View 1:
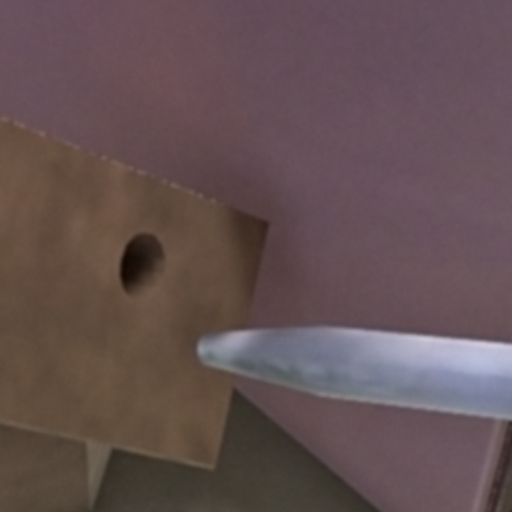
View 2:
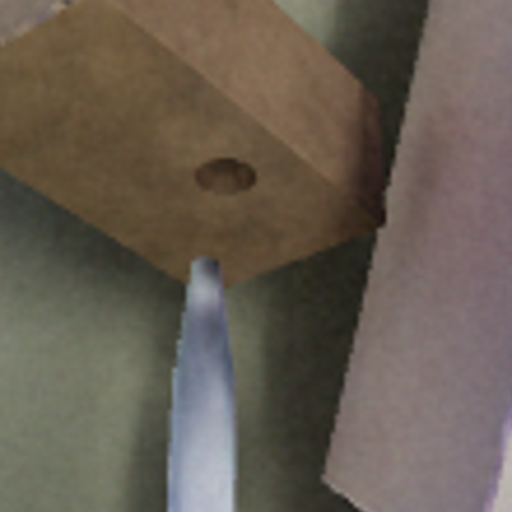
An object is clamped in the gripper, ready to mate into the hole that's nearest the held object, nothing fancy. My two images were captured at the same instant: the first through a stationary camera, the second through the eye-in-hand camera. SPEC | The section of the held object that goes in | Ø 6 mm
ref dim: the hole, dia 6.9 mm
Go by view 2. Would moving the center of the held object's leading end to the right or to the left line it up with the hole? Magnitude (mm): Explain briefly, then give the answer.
Leading end at (205, 266), hole at (225, 177)
Gap along the axis ≈ 6.6 mm
Pushed straight in, it lands at (207, 217)
Its miss has a component of 18.1 px to the left
Scale that way ≈ 8.98 px/mm
Offset = 18.1 / 8.98 = 2.0 mm
Answer: 2.0 mm right

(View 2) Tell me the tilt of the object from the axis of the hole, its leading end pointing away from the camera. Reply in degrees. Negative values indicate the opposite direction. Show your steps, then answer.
If it were straight, the object would be seen about 58° from end-on
It's seen about 52° from end-on
Its rear end leans 58 - 52 = 6° nearer to the camera, so its leading end points further from the camera
Answer: +6

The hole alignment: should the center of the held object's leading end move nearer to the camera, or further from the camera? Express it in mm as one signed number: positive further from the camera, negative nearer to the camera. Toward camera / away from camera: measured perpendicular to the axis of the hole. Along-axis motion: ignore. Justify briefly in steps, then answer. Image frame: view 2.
View 2: leading end at (205, 266), hole at (225, 177)
View 1: leading end at (208, 349), hole at (142, 266)
Let g be the gap along the axis, d the offset away from view 2's camera, and s the offset to the right in view 2
s ≈ -2.0 mm
In view 2 it looks 10.0 mm out along the axis: 0.8 g + 0.59 d + 0.01 s = 10.0
In view 1 it looks 7.0 mm across the axis (down is positive): 0.71 d - 0.71 s = 7.0
Solving: g = 6.7 mm, d = 7.9 mm
Answer: -7.9

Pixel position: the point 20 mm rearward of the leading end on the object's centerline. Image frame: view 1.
(361, 362)

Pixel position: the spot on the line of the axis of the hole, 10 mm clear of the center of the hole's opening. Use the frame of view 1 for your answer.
(218, 279)

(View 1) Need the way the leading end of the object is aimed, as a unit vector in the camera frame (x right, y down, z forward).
[-0.75, -0.17, 0.64]

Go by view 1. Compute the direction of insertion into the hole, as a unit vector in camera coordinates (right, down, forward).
[-0.78, -0.25, 0.58]

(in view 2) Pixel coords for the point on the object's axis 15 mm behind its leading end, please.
(204, 377)

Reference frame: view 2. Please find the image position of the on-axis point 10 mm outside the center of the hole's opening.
(224, 253)

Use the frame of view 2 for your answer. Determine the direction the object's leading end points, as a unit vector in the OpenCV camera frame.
[0.00, -0.91, 0.42]

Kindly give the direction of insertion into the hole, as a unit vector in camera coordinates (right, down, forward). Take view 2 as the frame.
[0.01, -0.94, 0.33]

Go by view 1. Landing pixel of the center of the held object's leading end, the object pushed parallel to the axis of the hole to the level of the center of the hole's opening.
(159, 339)
